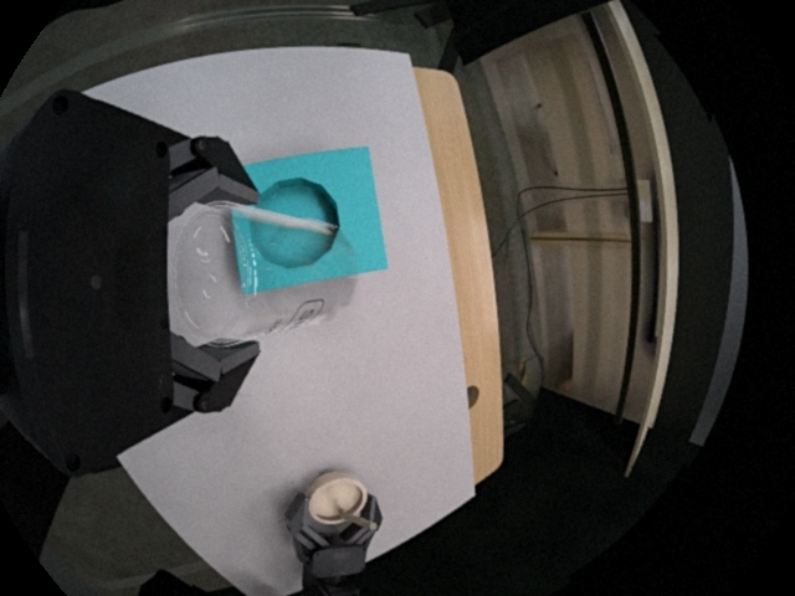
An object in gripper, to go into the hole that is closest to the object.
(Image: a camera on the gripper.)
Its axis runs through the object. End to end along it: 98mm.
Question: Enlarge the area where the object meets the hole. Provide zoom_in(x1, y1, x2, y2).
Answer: zoom_in(140, 90, 500, 450)
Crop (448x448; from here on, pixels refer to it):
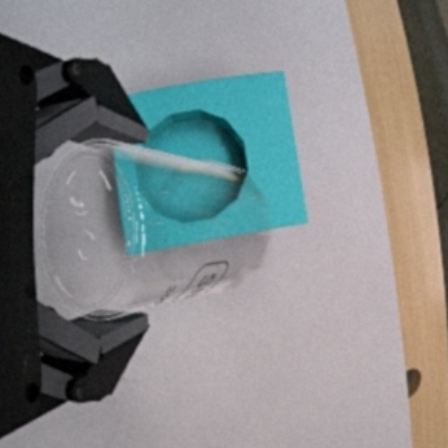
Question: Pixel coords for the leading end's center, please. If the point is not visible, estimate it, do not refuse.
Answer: [213, 227]
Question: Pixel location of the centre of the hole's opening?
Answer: [190, 164]
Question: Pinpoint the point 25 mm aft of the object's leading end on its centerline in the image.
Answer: [188, 227]
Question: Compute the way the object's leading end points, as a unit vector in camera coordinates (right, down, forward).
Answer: [0.30, -0.08, 0.95]
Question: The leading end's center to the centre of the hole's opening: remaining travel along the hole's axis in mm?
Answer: Unclear when looking along the axis: roughly 15 to 41 mm. A side view would settle it.
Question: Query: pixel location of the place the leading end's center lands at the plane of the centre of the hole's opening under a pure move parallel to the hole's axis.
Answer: [215, 228]
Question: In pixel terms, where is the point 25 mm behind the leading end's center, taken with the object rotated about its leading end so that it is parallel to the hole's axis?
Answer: [211, 226]
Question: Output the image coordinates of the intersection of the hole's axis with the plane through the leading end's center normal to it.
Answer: [186, 157]
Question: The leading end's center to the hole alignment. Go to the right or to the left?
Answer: Left
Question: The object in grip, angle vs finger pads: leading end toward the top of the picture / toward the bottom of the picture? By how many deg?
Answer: 0°
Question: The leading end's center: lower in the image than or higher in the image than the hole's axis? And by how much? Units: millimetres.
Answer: 42 mm lower
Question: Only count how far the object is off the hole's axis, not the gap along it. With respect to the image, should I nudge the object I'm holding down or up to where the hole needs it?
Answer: up
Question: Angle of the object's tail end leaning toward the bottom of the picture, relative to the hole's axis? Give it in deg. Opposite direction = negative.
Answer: 1
